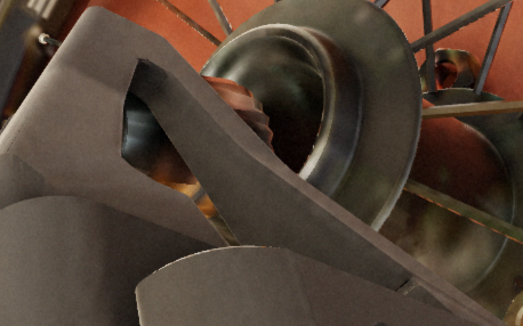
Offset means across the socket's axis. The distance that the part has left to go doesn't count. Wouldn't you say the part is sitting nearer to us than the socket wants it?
Yes

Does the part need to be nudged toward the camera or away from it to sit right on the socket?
Away from it

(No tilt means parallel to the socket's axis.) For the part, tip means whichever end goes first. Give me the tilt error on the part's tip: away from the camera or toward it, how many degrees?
Away from the camera, 7.3°

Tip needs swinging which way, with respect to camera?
Toward the camera.

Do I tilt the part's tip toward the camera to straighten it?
Yes.

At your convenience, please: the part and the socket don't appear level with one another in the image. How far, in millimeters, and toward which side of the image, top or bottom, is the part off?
Toward the bottom, 5.8 mm

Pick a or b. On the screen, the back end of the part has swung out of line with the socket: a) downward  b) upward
a
